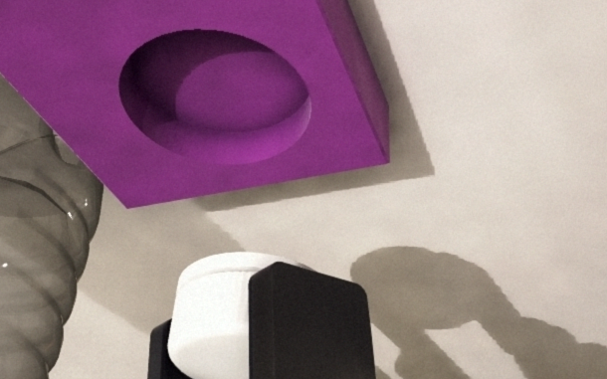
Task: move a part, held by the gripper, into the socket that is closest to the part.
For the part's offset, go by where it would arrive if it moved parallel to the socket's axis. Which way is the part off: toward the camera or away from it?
Away from the camera, 24 mm.
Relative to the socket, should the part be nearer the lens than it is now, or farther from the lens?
Nearer
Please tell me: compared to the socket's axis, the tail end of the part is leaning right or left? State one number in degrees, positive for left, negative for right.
0
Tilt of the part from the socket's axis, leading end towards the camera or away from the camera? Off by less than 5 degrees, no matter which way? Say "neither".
neither
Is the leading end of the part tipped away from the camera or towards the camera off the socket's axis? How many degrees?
0 degrees
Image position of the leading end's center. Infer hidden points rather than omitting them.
(256, 292)
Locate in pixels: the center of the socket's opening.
(214, 104)
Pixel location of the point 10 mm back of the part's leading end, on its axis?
(251, 341)
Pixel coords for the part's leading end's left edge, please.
(178, 282)
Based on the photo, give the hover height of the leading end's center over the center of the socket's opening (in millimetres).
25
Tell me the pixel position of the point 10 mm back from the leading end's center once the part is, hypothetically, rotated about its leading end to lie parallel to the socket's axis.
(250, 341)
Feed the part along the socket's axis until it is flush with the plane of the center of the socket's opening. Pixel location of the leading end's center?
(268, 189)
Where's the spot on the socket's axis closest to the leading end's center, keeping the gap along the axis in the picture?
(193, 213)
